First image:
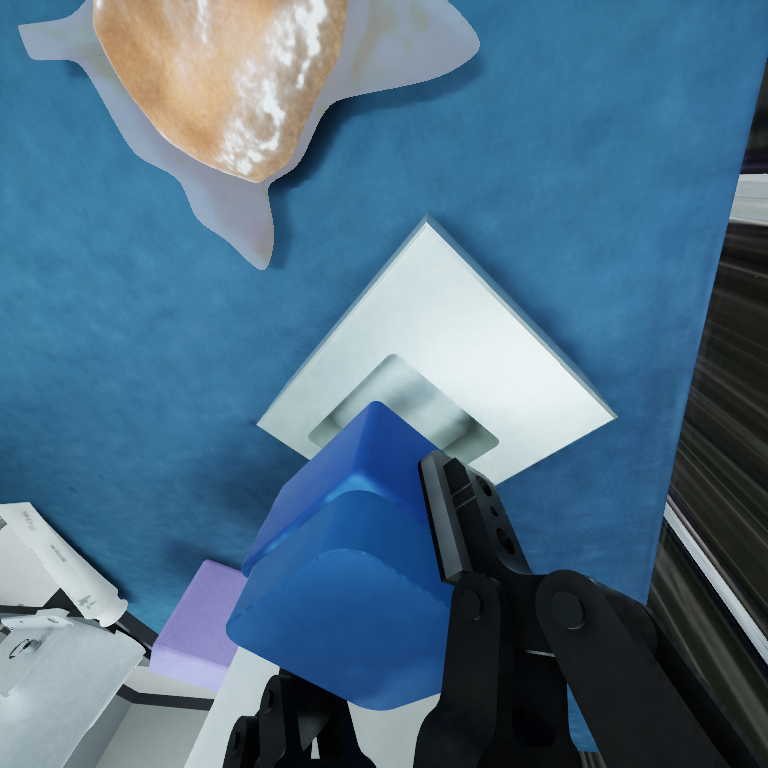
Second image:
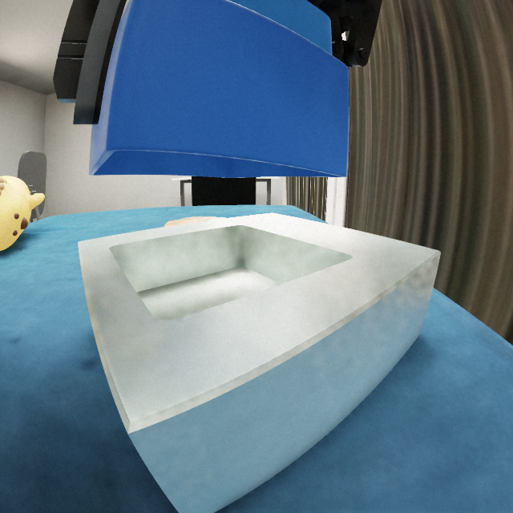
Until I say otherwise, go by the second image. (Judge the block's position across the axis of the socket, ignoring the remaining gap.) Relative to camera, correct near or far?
Far
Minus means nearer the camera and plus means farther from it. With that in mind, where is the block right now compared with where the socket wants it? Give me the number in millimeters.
-3.5 mm
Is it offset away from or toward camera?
Toward
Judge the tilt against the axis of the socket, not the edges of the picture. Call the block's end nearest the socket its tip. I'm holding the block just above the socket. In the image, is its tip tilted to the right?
No
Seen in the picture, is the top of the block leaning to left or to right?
right
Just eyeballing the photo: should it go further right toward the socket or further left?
It should go further right.
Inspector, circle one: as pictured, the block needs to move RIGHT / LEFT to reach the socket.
Right
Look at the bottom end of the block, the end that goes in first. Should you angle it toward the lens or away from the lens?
away
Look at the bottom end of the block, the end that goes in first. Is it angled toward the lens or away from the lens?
toward
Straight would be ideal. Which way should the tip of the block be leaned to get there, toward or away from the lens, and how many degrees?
Away from the lens, 3.9°
